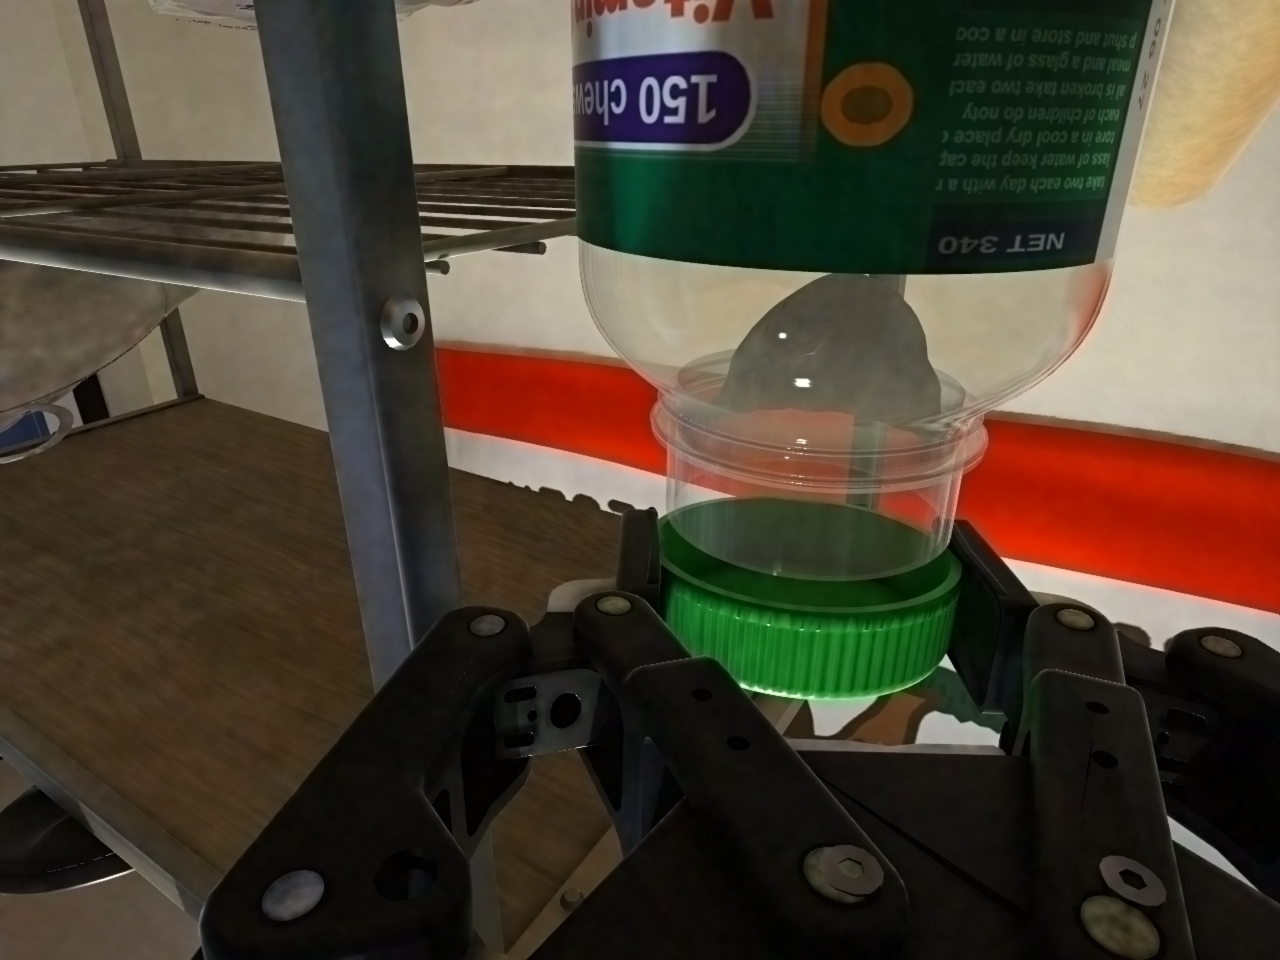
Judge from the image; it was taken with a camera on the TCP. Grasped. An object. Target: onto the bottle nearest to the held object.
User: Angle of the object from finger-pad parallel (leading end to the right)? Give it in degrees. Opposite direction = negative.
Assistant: 0.2
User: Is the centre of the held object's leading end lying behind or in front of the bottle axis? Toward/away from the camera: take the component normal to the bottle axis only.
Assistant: Behind
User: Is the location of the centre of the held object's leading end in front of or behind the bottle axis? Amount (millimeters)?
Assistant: Behind, 6.2 mm
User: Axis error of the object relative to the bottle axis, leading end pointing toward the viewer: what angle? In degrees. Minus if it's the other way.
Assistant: -6.8
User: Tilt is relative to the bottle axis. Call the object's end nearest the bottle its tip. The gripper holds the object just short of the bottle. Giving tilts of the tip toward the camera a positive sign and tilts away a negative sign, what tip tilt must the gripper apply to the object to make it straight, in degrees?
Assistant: +6.8°
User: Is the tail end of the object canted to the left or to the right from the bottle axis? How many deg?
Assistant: Left, 0.2°
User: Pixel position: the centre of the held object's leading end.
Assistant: x=799, y=543
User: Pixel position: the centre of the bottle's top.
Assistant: x=804, y=511
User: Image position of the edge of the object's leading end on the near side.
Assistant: x=793, y=610
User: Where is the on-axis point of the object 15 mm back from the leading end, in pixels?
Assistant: x=793, y=614
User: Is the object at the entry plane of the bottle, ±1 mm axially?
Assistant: No
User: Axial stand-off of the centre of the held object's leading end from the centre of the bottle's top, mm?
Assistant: 10.0 mm
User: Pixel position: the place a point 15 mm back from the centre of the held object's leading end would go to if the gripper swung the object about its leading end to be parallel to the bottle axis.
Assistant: x=793, y=609
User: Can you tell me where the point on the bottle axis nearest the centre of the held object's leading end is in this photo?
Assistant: x=800, y=559
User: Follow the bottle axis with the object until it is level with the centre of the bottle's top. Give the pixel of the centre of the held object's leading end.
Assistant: x=803, y=496
